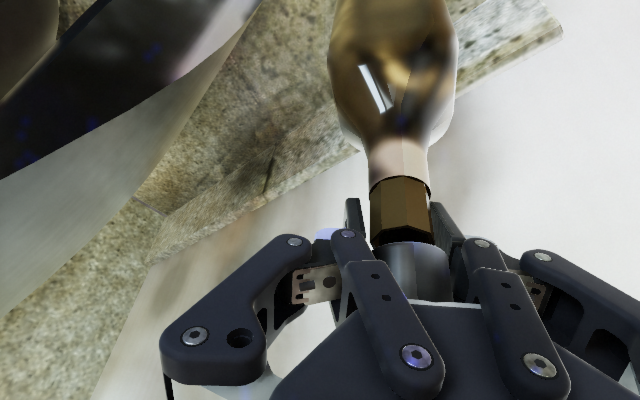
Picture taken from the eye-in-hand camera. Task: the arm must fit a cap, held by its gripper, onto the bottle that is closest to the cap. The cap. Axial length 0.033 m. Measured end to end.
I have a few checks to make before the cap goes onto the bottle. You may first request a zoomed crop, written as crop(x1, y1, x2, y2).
crop(320, 200, 470, 350)
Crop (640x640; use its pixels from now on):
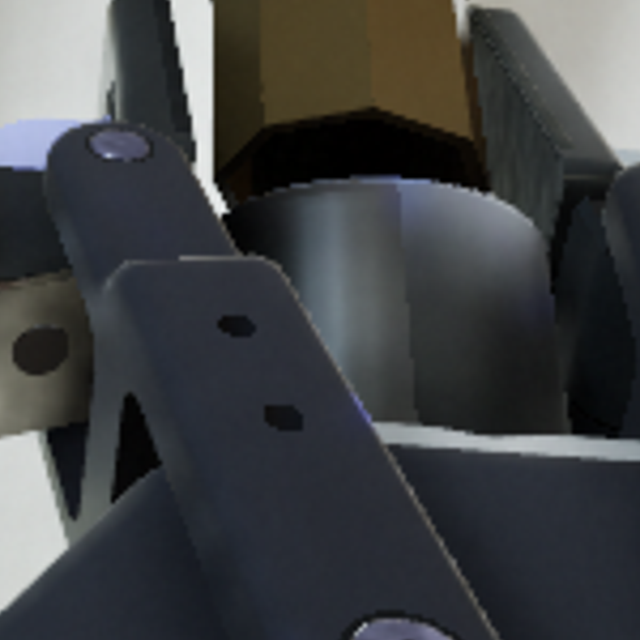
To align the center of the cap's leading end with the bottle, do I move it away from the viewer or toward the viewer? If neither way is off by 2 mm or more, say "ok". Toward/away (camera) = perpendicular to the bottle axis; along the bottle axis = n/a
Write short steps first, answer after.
Leading end at (365, 244), bottle at (351, 191)
Gap along the axis ≈ 5.5 mm
Pushed straight on, it lands at (361, 193)
Its miss has a component of 2.6 px away from the viewer
Scale that way ≈ 6.03 px/mm
Offset = 2.6 / 6.03 = 0.4 mm
Answer: ok
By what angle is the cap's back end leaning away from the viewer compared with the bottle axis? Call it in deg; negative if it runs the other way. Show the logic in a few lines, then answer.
If it were straight, the cap would be seen about 58° from end-on
It's seen about 67° from end-on
Its back end leans 67 - 58 = 9° away from the viewer, so its leading end points toward the viewer
Answer: 9
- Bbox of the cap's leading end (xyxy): [194, 170, 543, 306]
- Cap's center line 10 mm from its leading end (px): (371, 351)
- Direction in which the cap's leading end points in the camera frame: [0.07, -0.85, 0.53]
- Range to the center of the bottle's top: 14.6 cm
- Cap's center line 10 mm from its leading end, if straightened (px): (371, 343)
